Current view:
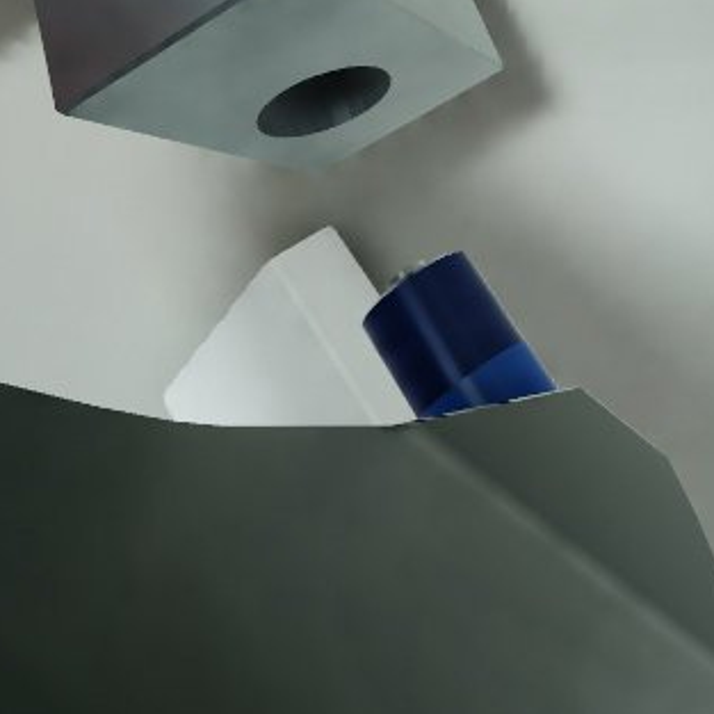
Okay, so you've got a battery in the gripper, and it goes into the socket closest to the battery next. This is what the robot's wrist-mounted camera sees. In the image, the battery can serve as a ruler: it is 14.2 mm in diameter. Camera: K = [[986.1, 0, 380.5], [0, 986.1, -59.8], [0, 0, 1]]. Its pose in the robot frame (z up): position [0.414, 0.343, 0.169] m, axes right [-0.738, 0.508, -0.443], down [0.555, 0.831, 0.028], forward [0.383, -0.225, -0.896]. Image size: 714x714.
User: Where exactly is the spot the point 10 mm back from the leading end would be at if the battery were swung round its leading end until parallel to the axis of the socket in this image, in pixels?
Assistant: x=437, y=363
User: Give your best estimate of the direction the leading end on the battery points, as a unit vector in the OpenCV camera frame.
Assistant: [-0.54, -0.70, 0.47]
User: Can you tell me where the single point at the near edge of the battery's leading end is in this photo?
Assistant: x=401, y=262
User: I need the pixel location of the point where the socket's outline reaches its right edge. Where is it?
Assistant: x=391, y=78
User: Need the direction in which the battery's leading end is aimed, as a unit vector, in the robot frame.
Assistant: [0.19, -0.96, -0.20]
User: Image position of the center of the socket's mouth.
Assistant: x=324, y=103
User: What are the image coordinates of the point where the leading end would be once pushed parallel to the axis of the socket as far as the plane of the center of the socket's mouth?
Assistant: x=340, y=96
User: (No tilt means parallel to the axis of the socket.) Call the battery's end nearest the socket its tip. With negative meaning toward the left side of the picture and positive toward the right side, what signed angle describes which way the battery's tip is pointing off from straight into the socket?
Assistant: -13°
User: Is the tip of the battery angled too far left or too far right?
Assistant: Too far left
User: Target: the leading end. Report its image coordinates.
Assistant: x=405, y=274
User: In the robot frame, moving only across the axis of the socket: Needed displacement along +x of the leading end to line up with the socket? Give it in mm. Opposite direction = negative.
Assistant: 1.9
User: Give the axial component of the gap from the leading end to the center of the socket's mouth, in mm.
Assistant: 23.1
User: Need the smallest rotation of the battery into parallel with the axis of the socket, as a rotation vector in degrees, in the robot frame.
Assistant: [7, 4, -10]
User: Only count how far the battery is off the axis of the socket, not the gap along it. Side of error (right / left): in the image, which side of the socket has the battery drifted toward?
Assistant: Right
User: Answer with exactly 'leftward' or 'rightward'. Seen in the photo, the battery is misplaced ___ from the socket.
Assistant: rightward
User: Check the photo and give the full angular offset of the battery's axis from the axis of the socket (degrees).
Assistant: 13
